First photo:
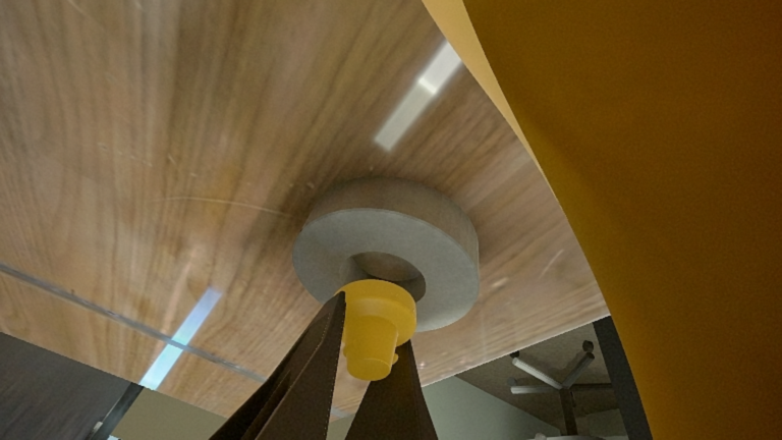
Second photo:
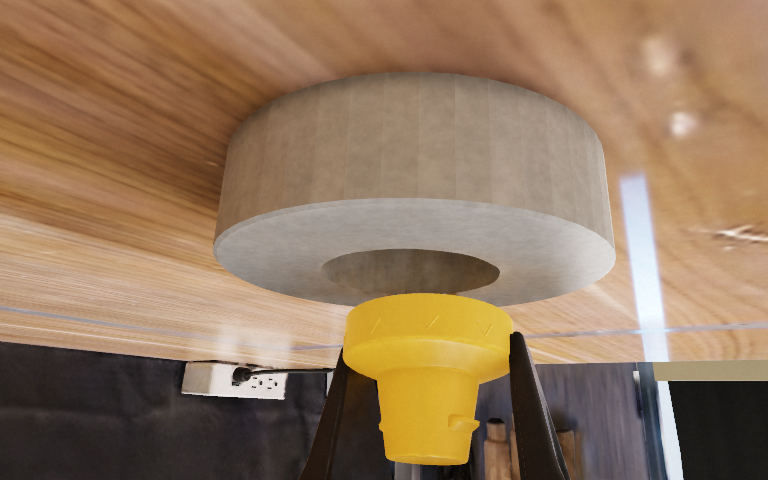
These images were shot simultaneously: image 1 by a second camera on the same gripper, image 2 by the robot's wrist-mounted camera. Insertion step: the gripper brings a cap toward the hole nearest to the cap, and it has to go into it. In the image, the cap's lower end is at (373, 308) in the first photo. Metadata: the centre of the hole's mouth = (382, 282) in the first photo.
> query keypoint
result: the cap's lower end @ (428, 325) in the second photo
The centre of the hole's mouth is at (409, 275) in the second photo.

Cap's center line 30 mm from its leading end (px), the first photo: (368, 368)
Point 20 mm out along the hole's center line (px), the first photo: (373, 317)
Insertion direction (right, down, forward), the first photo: [0.18, -0.65, 0.74]
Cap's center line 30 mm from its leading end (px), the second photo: (426, 457)
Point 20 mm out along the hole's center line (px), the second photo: (407, 359)
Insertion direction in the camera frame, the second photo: [0.04, -0.95, 0.32]
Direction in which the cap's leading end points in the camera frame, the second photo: [0.06, -0.87, 0.48]
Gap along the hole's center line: 11.4 mm
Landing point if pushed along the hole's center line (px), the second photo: (428, 280)
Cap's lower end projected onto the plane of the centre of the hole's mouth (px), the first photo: (378, 289)
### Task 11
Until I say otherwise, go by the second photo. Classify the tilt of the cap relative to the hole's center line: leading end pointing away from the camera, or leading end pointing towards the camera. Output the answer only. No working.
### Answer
Away
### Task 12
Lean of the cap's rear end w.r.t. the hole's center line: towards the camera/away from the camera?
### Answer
Towards
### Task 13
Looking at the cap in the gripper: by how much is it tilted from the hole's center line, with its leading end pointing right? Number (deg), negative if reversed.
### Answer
1
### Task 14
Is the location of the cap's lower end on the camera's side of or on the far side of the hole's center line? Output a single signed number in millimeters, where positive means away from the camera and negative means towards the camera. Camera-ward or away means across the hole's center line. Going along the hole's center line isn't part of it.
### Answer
4.3
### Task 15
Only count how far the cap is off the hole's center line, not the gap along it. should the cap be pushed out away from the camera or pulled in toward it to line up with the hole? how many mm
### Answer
pulled in toward the camera, 4.3 mm
